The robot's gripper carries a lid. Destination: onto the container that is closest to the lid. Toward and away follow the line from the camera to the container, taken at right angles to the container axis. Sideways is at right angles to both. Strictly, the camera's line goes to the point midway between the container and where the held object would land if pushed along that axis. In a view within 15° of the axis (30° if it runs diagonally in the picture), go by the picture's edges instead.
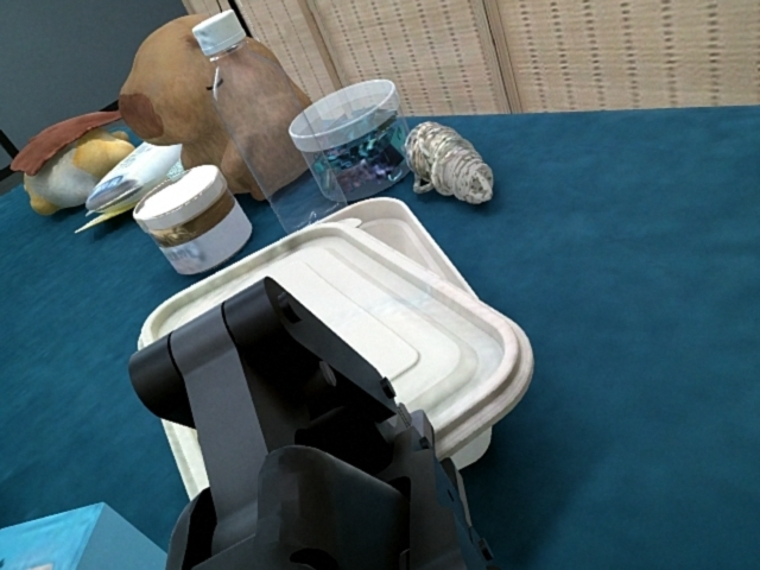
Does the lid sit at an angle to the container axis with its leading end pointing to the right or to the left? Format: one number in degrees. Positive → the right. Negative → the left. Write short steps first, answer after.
Leading end at (309, 340)
10 mm back along its center line: (301, 323)
If it were straight, that would be at (299, 324)
The difference has a component of 2.6 px to the right
At about 2.33 px/mm, that's 2.6 / 2.33 = 1.1 mm
Its top leans asin(1.1 / 10) = 6° that way, so its leading end points to the left
=> -6
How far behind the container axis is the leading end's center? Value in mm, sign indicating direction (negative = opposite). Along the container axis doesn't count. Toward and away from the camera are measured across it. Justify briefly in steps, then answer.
Leading end at (309, 340), container at (323, 313)
Gap along the axis ≈ 9.6 mm
Pushed straight on, it lands at (318, 355)
Its miss has a component of 33.3 px toward the viewer
Scale that way ≈ 1.23 px/mm
Offset = 33.3 / 1.23 = 27.1 mm
=> -27.1
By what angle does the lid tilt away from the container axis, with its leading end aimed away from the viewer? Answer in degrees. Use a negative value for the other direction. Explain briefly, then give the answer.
If it were straight, the lid would be seen about 54° from end-on
It's seen about 55° from end-on
Its top leans 55 - 54 = 1° away from the viewer, so its leading end points toward the viewer
=> -1
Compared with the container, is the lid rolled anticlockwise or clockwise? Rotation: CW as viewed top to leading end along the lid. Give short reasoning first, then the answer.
Across its leading end, its midline runs from (162, 425) to (434, 268)
Matched to the container, that would run from (160, 399) to (451, 284)
So it's rolled about 15° anticlockwise
=> anticlockwise
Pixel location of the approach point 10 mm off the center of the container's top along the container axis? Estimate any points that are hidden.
(314, 298)
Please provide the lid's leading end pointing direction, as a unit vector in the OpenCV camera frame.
[0.27, 0.80, 0.54]
